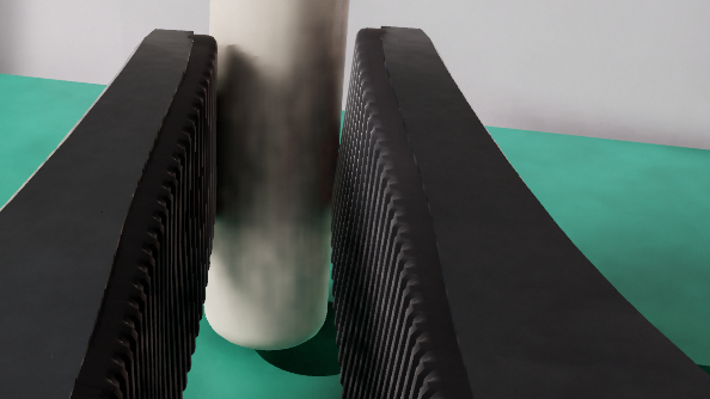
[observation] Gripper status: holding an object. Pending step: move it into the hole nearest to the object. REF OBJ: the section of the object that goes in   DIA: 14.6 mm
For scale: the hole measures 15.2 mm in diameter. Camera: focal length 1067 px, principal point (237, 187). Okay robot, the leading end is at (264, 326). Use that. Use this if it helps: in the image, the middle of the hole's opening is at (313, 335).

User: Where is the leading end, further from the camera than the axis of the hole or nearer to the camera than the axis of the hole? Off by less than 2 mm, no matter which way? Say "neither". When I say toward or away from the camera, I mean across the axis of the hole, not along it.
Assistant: neither
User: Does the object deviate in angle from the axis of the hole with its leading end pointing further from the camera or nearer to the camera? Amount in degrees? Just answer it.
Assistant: nearer, 5°
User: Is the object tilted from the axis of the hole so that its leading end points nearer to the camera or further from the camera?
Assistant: nearer
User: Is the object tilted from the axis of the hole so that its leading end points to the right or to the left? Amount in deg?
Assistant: 0°
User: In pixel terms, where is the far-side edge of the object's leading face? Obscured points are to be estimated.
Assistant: (267, 298)
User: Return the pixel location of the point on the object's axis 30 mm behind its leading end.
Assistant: (275, 87)
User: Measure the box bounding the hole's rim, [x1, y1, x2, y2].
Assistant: [249, 299, 377, 376]
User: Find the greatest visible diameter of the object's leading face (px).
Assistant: 115 px
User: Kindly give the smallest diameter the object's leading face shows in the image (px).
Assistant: 60 px
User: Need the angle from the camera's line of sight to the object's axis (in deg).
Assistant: 59°
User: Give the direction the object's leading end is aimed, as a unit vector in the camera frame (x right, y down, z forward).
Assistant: [-0.03, 0.92, 0.40]
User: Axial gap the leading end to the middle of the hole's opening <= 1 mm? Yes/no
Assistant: yes
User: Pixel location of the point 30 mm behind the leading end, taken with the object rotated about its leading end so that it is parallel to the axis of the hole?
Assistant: (272, 97)
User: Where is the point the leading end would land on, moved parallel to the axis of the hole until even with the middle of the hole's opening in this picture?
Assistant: (264, 331)
